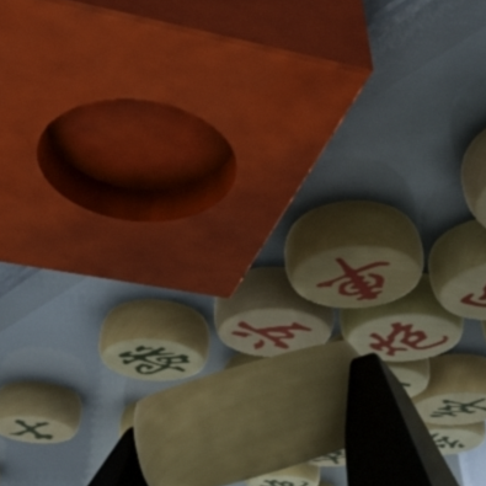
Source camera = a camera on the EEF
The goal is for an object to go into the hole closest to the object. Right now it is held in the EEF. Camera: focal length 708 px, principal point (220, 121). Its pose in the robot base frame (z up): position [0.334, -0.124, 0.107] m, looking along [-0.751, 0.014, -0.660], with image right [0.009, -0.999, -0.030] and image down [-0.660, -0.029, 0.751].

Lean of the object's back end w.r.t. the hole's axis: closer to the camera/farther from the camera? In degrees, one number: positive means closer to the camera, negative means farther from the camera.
-17
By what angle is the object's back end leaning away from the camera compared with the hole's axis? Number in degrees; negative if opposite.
17
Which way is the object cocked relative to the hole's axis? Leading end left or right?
Left
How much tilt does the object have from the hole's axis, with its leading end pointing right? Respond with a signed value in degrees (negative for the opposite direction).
-18
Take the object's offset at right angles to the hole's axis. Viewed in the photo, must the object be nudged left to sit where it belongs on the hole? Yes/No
Yes
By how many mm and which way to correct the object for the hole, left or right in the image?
20 mm left
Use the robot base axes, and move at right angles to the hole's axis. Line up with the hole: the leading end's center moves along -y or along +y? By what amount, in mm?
20 mm +y
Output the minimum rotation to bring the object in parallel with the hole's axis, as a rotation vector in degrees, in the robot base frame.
[-17, 17, 0]
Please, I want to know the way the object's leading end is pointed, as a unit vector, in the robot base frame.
[0.29, 0.29, -0.91]
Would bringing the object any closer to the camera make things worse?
No
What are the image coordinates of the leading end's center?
(243, 372)
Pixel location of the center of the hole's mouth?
(137, 166)
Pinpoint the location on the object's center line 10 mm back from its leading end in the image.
(262, 440)
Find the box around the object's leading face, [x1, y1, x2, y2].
[132, 338, 352, 404]
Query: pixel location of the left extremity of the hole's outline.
(37, 159)
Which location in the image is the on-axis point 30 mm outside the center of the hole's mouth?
(117, 316)
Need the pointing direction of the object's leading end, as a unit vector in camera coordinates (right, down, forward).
[-0.26, -0.89, 0.38]
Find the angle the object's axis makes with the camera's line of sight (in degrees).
87
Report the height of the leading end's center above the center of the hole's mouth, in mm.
37
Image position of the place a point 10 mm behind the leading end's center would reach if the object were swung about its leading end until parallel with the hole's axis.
(243, 439)
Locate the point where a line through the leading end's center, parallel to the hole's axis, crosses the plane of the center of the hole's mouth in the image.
(245, 179)
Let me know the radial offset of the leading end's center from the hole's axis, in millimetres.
21
